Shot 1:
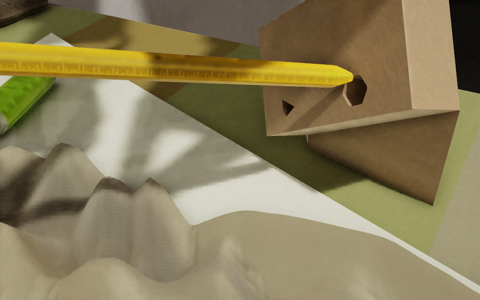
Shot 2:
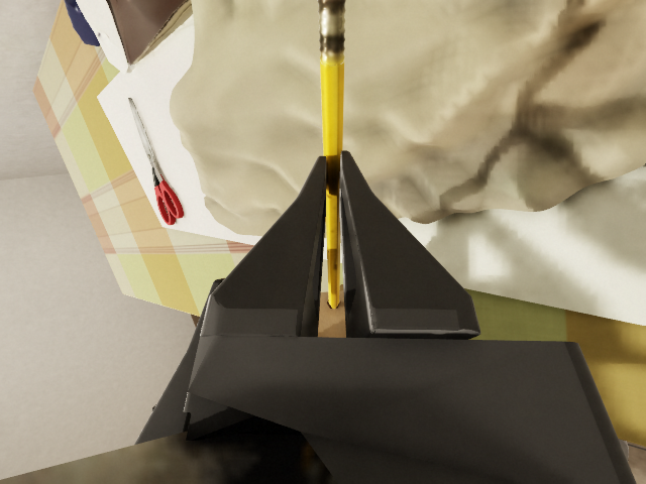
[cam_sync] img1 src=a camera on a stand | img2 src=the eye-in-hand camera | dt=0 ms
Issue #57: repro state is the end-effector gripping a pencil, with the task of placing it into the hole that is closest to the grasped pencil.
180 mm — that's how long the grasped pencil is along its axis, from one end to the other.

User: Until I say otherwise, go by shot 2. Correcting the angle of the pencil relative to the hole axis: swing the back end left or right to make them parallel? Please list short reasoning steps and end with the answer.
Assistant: Leading end at [334, 307]
50 mm back along its center line: [333, 268]
If it were straight, that would be at [325, 268]
The difference has a component of 8.2 px right
At about 1.6 px/mm, that's 8.2 / 1.6 = 5.1 mm
Its back end leans asin(5.1 / 50) = 6° that way, so its leading end points left
=> left
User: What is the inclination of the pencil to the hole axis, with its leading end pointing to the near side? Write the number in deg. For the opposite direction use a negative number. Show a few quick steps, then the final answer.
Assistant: If it were straight, the pencil would be seen about 29° from end-on
It's seen about 28° from end-on
Its back end leans 29 - 28 = 1° to the near side, so its leading end points to the far side
=> -1
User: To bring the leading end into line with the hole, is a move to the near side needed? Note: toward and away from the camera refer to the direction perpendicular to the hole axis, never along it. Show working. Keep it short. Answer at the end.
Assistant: Shot 2: leading end at [334, 307], hole at [333, 302]
Shot 1: leading end at [351, 77], hole at [354, 90]
Let g be the gap along the axis, d the offset away from shot 2's camera, and s the offset to the right in shot 2
s ≈ -0.6 mm
In shot 2 it looks -3.6 mm out along the axis: 0.5 g + 0.87 d = -3.6
In shot 1 it looks 1.6 mm out along the axis: 0.66 g - 0.31 d + 0.68 s = 1.6
Solving: g = 0.9 mm, d = -4.6 mm
=> no
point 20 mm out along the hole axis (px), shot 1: [311, 88]
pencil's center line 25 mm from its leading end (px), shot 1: [291, 74]
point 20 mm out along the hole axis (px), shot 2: [330, 288]
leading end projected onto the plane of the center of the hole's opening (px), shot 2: [334, 307]
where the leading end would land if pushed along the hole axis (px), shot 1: [352, 77]
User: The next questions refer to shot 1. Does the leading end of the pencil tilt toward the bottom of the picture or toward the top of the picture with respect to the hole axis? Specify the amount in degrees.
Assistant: 1 degree up
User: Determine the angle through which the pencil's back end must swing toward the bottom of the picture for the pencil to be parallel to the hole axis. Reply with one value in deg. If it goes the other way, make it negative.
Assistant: -1
